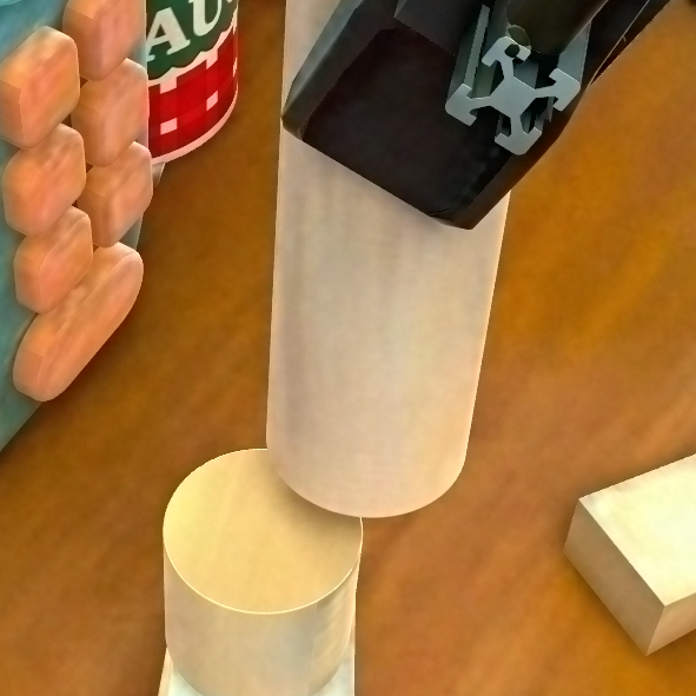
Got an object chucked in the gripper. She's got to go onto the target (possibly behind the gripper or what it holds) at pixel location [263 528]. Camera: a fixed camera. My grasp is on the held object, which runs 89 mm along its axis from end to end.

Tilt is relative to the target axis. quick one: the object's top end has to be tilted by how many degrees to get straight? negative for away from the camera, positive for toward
+5°
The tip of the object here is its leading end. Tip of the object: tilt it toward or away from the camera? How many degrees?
Away, 5°
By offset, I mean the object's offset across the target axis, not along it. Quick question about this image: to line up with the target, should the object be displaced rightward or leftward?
It should be displaced leftward.
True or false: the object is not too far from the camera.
False
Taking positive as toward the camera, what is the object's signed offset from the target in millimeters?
-11.6 mm
